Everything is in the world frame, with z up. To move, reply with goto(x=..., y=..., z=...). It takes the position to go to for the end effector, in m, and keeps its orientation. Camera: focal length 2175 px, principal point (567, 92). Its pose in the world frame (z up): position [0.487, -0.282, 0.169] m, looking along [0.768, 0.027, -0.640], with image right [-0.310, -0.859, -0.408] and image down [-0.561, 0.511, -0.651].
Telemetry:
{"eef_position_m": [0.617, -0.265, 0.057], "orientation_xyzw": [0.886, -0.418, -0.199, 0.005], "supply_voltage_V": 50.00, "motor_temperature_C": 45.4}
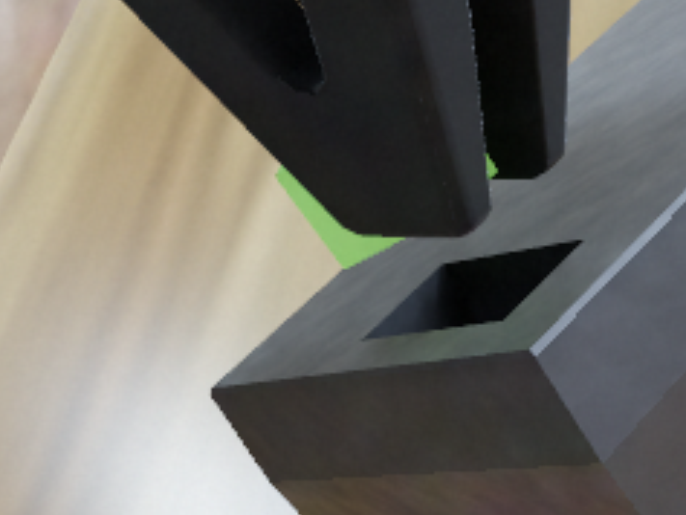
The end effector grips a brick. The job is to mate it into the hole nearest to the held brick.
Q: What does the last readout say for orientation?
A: [0.886, -0.418, -0.199, 0.005]

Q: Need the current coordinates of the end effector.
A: [0.617, -0.265, 0.057]

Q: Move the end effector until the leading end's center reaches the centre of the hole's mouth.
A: goto(x=0.612, y=-0.265, z=0.052)
